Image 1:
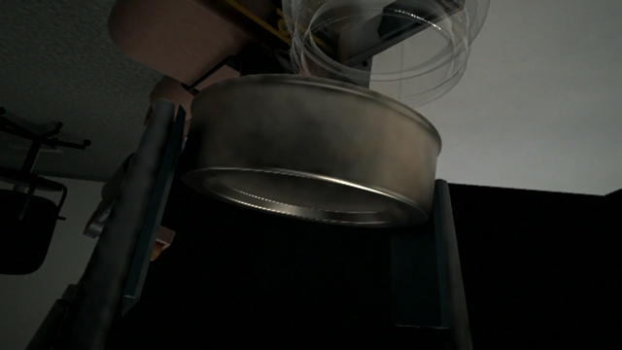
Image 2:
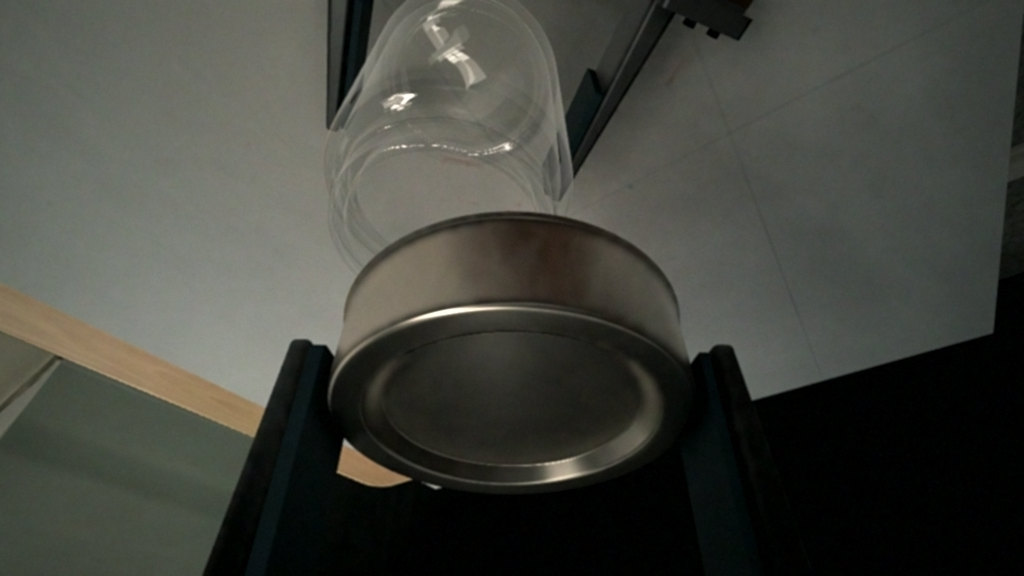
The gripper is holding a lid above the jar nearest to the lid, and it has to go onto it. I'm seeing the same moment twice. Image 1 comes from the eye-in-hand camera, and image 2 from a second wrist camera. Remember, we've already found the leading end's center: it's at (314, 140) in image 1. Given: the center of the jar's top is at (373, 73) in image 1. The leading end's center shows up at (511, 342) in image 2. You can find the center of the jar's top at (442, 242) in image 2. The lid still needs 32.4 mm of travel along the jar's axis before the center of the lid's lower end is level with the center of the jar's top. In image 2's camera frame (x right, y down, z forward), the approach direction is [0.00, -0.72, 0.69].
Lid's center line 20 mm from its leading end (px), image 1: (303, 203)
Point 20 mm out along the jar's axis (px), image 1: (367, 123)
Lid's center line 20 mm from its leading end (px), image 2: (511, 423)
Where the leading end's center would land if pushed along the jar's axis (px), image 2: (511, 247)
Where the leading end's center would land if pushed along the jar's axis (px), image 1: (328, 51)

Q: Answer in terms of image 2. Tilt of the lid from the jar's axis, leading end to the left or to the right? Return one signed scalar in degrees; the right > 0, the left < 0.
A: 0

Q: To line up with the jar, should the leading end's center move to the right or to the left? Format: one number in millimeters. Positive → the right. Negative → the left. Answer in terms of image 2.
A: -18.9

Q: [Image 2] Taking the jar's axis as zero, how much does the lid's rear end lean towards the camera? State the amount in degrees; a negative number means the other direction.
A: 1

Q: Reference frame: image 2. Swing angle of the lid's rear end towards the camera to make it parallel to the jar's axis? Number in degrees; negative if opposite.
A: -1

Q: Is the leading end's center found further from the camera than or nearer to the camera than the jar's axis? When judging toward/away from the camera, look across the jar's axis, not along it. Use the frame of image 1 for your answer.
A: Nearer

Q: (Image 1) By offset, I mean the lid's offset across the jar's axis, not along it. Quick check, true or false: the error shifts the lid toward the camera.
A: True
